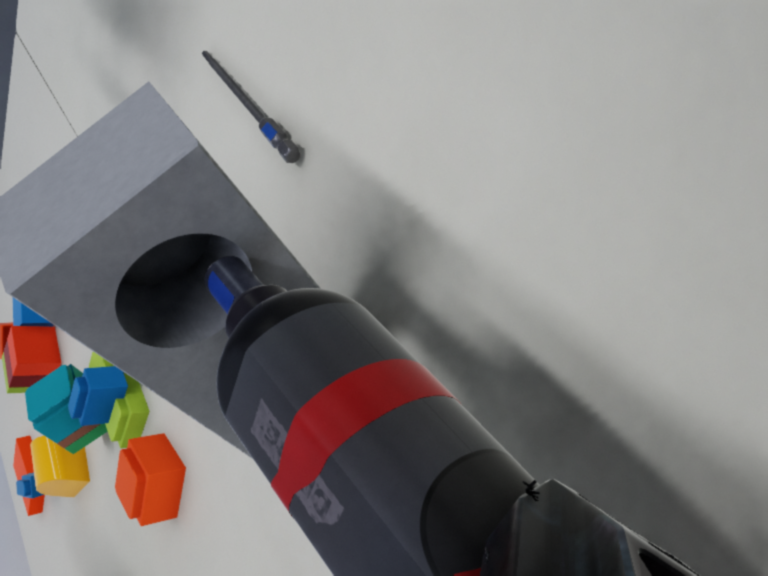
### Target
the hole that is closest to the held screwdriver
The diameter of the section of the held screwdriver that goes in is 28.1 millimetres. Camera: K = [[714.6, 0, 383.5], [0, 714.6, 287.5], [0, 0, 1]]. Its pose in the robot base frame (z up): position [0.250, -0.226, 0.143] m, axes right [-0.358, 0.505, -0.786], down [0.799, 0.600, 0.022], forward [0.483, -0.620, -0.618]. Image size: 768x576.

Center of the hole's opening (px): (187, 293)
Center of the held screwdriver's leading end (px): (224, 273)
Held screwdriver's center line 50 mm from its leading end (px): (342, 416)
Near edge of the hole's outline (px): (154, 245)
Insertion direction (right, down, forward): [-0.52, -0.57, 0.64]
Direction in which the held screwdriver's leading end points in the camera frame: [-0.59, -0.56, 0.58]
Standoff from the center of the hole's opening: 2.0 mm
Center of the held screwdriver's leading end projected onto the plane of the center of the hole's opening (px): (220, 268)

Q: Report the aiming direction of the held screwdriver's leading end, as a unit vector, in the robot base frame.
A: [0.04, -0.99, 0.09]

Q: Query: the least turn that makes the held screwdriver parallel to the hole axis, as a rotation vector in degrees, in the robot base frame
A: [5, 0, 0]

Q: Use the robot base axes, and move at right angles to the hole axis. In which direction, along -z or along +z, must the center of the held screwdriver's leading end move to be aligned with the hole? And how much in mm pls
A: +z, 6.8 mm

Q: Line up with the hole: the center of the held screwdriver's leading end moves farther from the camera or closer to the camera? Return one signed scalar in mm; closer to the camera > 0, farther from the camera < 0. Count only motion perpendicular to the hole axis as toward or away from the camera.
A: -1.1

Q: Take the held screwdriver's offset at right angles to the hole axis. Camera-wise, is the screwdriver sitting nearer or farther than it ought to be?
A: nearer

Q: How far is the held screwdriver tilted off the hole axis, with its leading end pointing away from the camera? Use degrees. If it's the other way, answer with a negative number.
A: -3

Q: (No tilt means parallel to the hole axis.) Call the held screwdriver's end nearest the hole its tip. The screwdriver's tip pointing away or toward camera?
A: toward

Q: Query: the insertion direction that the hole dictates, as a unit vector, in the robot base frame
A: [0.04, -1.00, 0.00]

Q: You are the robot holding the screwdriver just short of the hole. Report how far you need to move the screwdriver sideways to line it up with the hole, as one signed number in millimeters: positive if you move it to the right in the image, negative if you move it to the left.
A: -9.5 mm

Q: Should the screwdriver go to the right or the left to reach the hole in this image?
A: The left

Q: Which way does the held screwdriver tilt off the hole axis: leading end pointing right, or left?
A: Left

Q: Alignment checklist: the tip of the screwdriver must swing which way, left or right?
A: right
